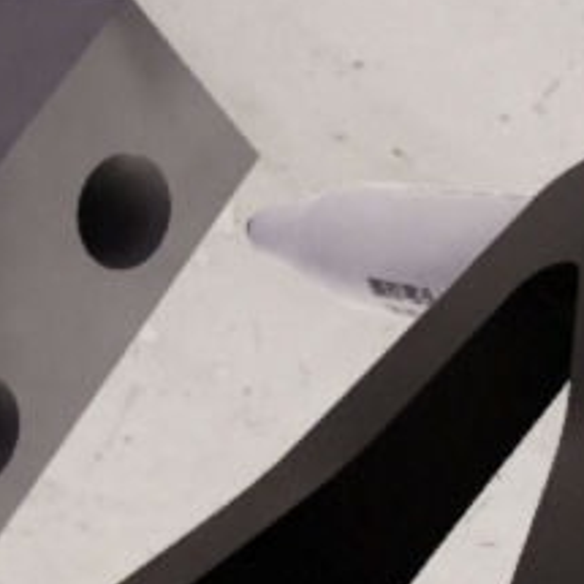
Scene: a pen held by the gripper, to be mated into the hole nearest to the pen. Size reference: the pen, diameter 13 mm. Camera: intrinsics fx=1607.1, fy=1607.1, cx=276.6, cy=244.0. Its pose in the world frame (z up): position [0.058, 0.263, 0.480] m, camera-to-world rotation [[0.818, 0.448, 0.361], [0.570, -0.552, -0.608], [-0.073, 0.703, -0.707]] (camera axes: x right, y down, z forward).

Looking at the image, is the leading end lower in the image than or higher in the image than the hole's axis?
Higher
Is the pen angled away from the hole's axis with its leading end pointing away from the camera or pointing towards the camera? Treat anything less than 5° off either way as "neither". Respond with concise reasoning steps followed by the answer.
If it were straight, the pen would be seen about 43° from end-on
It's seen about 27° from end-on
Its tail end leans 43 - 27 = 16° towards the camera, so its leading end points away from the camera
Answer: Away
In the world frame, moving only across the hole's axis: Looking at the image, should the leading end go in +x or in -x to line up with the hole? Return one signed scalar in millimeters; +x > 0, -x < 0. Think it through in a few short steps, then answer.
Move down in the image ≈ 0.7 mm, along [0.30, -0.65, 0.70]
Move away from the camera ≈ 2.5 mm, along [0.88, -0.09, -0.46]
x: 0.7 × 0.3 + 2.5 × 0.88 = 2.4 mm
Answer: 2.4
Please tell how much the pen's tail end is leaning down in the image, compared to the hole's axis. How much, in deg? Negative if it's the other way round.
-1
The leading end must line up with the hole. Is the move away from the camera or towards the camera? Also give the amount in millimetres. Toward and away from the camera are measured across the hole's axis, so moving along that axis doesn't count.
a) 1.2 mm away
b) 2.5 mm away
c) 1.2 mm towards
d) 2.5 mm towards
b
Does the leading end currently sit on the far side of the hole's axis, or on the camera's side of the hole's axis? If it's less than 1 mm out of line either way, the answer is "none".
Camera's side
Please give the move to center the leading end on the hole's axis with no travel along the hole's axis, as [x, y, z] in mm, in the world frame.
[2.4, -0.7, -0.6]
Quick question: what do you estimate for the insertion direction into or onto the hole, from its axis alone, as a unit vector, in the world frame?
[-0.36, -0.76, -0.55]
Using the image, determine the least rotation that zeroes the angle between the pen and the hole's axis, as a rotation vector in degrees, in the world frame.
[-4, 11, -12]
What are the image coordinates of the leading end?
(251, 227)
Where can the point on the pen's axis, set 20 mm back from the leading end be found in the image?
(335, 240)
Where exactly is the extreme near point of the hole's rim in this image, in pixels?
(78, 203)
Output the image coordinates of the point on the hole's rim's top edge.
(135, 153)
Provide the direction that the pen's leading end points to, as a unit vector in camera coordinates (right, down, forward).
[-0.46, -0.08, 0.88]
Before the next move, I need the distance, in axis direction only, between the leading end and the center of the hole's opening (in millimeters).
26.7
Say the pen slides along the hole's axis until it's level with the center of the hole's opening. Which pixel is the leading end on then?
(111, 203)
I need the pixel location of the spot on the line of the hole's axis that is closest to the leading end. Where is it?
(265, 236)
